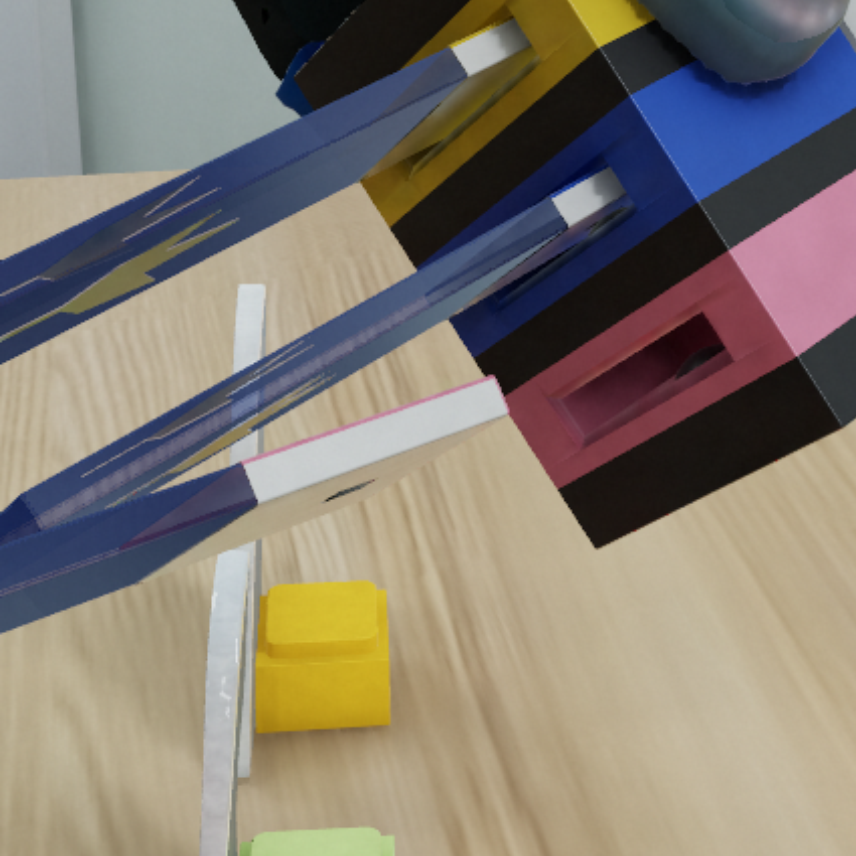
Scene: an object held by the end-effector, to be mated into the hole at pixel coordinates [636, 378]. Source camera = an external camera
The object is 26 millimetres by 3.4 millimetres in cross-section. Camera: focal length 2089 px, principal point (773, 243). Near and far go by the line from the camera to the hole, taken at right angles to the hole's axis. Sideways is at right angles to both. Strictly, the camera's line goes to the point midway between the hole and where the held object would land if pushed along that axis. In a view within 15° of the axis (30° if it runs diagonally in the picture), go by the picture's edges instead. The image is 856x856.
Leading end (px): (429, 439)
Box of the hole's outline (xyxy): [562, 313, 721, 436]
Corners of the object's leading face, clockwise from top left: (354, 461), (495, 372), (513, 413), (369, 498)
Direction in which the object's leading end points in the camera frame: [0.72, -0.24, 0.65]
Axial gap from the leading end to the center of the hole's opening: 30 mm
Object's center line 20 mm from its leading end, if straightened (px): (230, 565)
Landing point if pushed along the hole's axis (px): (673, 283)
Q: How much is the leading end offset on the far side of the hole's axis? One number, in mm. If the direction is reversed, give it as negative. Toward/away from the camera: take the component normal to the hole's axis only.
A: -13
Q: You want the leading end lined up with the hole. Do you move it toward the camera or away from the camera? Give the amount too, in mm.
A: 13 mm away
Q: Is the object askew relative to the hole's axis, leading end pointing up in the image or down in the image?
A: Down
